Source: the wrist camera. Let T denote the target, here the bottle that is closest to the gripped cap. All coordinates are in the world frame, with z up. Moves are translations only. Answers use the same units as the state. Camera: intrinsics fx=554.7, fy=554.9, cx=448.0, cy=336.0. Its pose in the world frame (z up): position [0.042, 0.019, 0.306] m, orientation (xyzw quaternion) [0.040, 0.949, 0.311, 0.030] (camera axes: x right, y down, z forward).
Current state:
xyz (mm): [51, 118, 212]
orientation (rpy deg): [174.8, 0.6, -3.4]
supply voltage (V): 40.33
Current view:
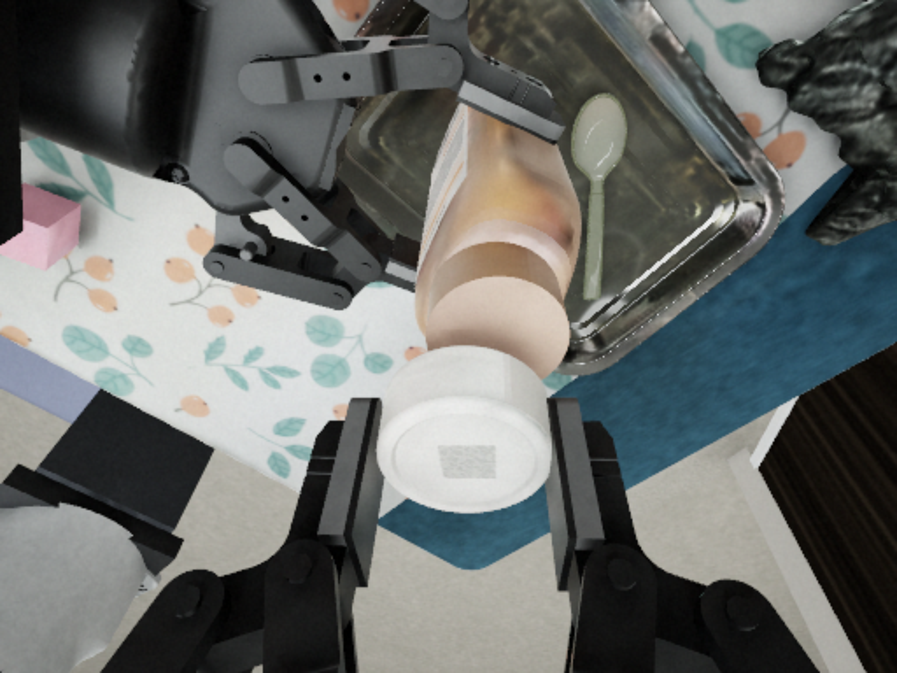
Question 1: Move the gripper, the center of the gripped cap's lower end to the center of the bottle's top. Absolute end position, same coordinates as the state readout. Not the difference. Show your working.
Now at [51, 118, 212]
Move by [-9, -13, -11]
x: 51 - 9 = 42
y: 118 - 13 = 105
z: 212 - 11 = 201
Final answer: [42, 105, 201]

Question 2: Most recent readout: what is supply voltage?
40.33 V

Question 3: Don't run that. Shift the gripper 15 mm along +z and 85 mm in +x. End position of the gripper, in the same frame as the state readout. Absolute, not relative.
[136, 118, 227]
